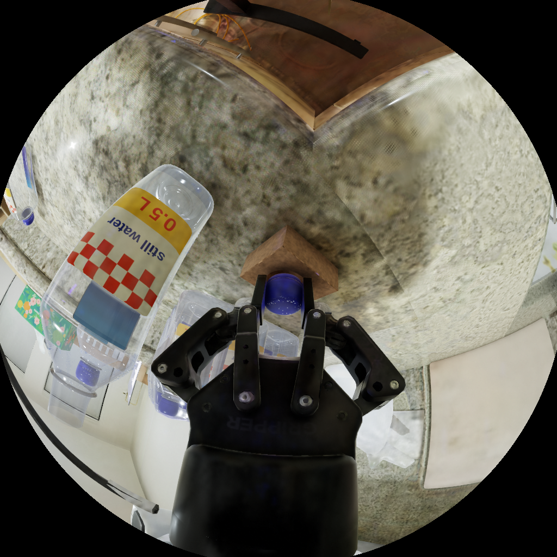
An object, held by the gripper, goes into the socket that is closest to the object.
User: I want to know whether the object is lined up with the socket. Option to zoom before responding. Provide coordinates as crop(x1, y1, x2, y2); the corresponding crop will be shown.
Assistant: crop(240, 230, 340, 330)
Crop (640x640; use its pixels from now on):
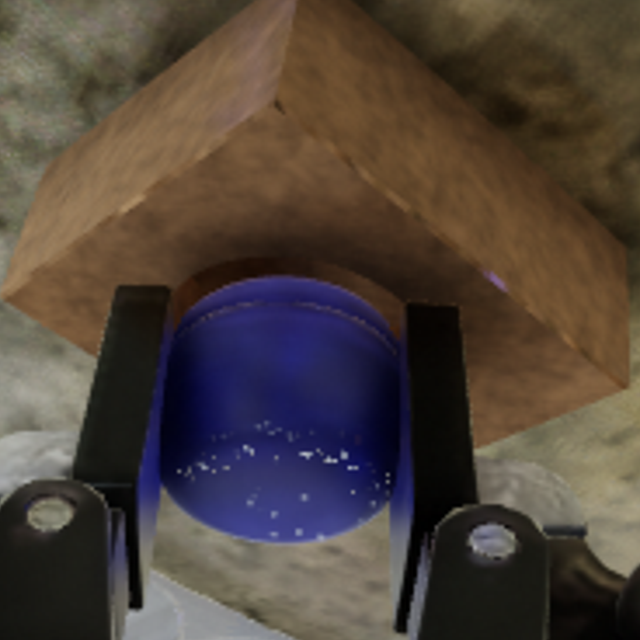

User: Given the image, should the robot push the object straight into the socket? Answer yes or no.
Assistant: No. Tilt the object's rear end 5 degrees left, pivoting on its leading end. Shift the object 6.7 mm farther from the camera. Then slide it straight in.

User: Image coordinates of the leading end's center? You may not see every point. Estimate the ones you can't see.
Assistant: x=285, y=342

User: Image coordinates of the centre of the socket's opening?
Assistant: x=295, y=344

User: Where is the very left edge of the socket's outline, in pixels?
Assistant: x=162, y=320

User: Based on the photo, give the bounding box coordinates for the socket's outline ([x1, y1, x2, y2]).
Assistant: [162, 256, 429, 418]

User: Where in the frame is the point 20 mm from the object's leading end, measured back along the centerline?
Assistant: x=277, y=475

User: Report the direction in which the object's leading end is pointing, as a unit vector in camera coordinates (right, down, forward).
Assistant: [0.07, -0.78, 0.62]

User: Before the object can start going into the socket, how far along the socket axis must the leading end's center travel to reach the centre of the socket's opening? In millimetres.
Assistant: 4.8 mm

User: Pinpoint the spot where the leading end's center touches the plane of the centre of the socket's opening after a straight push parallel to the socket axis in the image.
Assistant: x=291, y=314

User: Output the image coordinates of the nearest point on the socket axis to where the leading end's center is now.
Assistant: x=289, y=373
